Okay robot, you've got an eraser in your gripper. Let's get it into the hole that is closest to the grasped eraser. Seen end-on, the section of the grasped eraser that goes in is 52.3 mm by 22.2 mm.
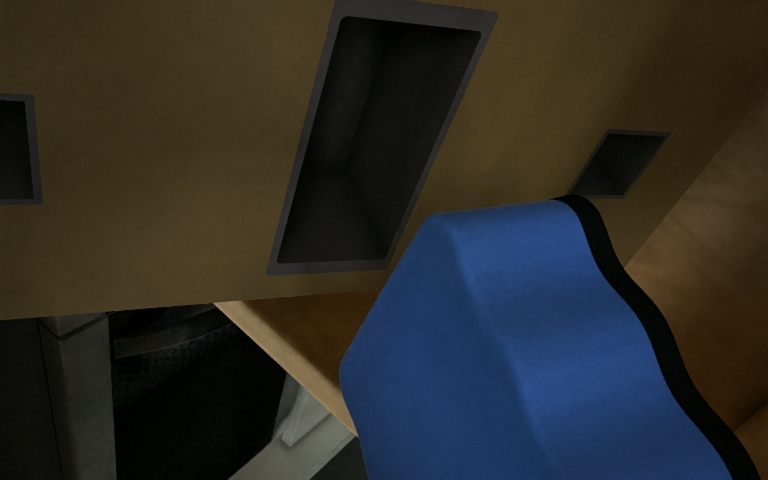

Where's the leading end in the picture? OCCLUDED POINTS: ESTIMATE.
(435,287)
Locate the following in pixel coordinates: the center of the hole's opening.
(368,160)
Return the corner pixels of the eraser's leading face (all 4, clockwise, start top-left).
(428,200), (571,185), (440,340), (334,363)
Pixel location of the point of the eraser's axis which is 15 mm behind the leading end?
(473,376)
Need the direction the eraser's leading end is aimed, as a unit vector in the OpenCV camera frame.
[-0.33, -0.82, 0.47]
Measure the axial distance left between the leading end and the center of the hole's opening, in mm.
31.3 mm
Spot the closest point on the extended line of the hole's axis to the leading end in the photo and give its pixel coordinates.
(433,287)
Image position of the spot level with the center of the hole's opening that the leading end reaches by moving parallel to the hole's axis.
(370,161)
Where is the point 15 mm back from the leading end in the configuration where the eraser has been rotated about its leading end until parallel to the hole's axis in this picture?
(477,367)
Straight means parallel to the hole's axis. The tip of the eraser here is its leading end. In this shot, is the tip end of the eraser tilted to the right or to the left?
It's tilted to the right.
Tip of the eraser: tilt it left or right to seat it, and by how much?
Left by 4°
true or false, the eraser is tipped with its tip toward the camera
true
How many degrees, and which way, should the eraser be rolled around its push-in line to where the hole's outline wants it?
4° clockwise.
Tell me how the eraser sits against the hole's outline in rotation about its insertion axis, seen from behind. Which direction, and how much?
Counterclockwise, 4 degrees
